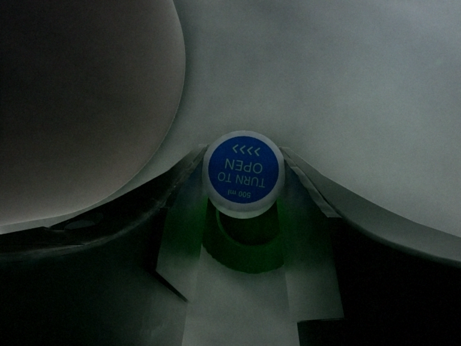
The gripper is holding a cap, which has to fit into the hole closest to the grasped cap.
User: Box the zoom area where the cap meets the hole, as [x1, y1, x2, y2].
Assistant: [100, 40, 350, 290]
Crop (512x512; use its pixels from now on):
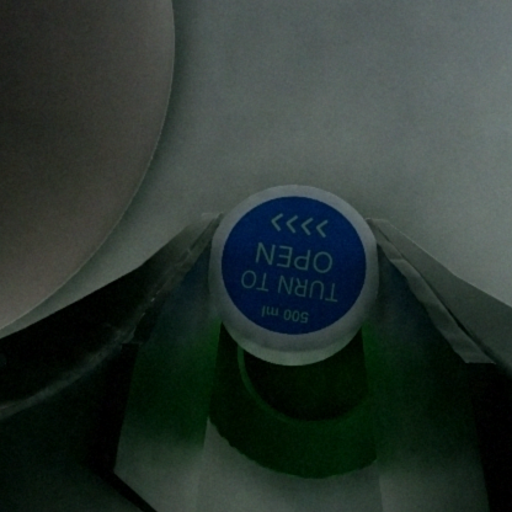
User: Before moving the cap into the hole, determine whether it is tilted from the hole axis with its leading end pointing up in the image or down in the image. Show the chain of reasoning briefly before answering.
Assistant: Leading end at [292, 287]
10 mm back along its center line: [293, 273]
If it were straight, that would be at [289, 284]
The difference has a component of 10.5 px up in the image
At about 5.57 px/mm, that's 10.5 / 5.57 = 1.9 mm
Its rear end leans asin(1.9 / 10) = 11° that way, so its leading end points down in the image
So: down
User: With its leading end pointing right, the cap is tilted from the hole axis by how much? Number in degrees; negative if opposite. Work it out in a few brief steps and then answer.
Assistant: Leading end at [292, 287]
10 mm back along its center line: [293, 273]
If it were straight, that would be at [289, 284]
The difference has a component of 3.5 px right
At about 5.59 px/mm, that's 3.5 / 5.59 = 0.6 mm
Its rear end leans asin(0.6 / 10) = 3° that way, so its leading end points left
So: -3
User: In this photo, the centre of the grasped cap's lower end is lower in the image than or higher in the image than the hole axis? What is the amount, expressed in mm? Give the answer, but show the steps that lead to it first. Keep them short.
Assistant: Leading end at [292, 287], hole at [310, 352]
Gap along the axis ≈ 14.0 mm
Pushed straight in, it lands at [295, 292]
Its miss has a component of 60.0 px up in the image
Scale that way ≈ 4.61 px/mm
Offset = 60.0 / 4.61 = 13.0 mm
So: higher, 13.0 mm
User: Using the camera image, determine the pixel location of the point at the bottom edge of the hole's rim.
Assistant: [311, 427]
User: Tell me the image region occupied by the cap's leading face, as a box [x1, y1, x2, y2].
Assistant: [215, 216, 370, 365]
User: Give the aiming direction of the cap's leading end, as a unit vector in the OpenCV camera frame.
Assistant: [0.03, 0.28, 0.96]
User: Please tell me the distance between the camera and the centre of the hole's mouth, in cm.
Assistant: 12.9 cm
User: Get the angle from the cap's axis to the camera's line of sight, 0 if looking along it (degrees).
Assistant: 15°
